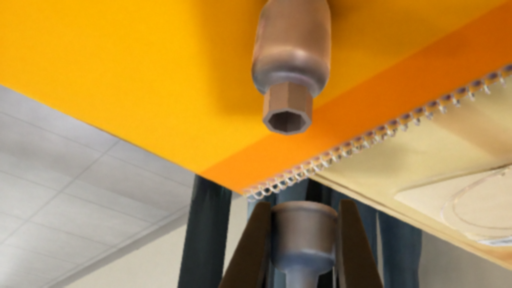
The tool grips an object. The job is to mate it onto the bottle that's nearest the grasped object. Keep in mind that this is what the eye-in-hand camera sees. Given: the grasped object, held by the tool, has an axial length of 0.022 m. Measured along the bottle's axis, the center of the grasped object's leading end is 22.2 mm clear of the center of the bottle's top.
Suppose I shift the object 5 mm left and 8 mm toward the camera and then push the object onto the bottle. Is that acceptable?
Yes. It's already straight, so go ahead.

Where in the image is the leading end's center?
[303, 214]

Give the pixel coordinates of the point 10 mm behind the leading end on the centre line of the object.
[301, 253]

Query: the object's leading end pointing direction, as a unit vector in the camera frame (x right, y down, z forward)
[0.08, -0.85, 0.52]

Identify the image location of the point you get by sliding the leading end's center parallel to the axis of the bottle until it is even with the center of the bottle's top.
[305, 139]
